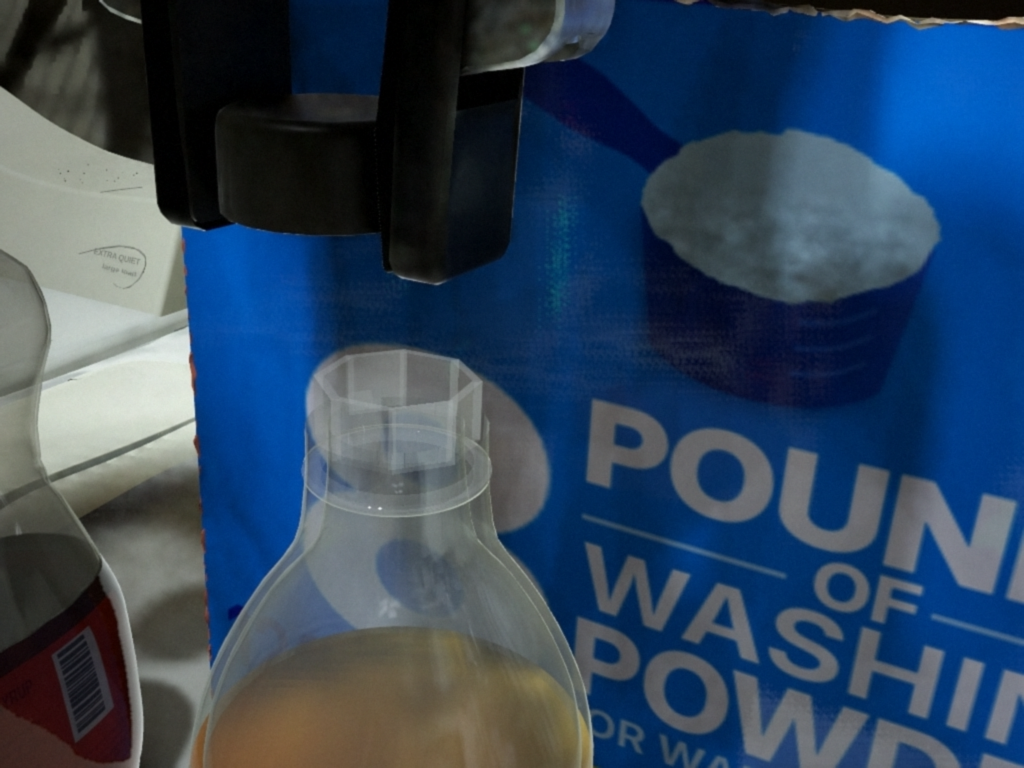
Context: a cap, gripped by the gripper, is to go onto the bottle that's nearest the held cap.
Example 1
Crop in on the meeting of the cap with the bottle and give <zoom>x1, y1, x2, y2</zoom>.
<zoom>10, 0, 580, 570</zoom>
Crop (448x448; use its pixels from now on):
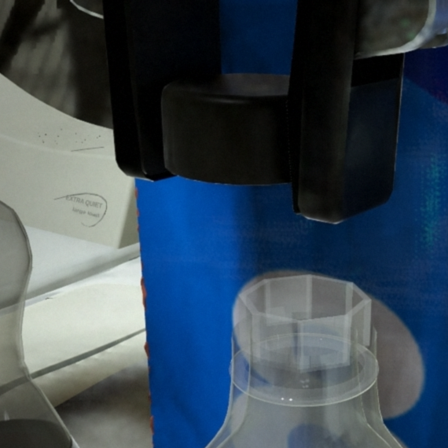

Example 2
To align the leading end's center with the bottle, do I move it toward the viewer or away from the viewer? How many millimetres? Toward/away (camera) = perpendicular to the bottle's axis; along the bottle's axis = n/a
2.4 mm away

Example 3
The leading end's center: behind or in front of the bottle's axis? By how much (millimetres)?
2.4 mm in front
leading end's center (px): (255, 163)
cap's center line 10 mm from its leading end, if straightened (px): (254, 104)
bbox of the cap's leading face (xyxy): [165, 145, 342, 185]
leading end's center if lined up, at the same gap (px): (306, 161)

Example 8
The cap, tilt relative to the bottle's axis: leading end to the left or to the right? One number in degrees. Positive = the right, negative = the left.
1
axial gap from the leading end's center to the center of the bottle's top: 25.6 mm
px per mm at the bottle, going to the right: 5.4
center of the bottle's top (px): (305, 296)
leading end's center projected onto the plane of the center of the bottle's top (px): (257, 301)
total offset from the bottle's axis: 9.1 mm
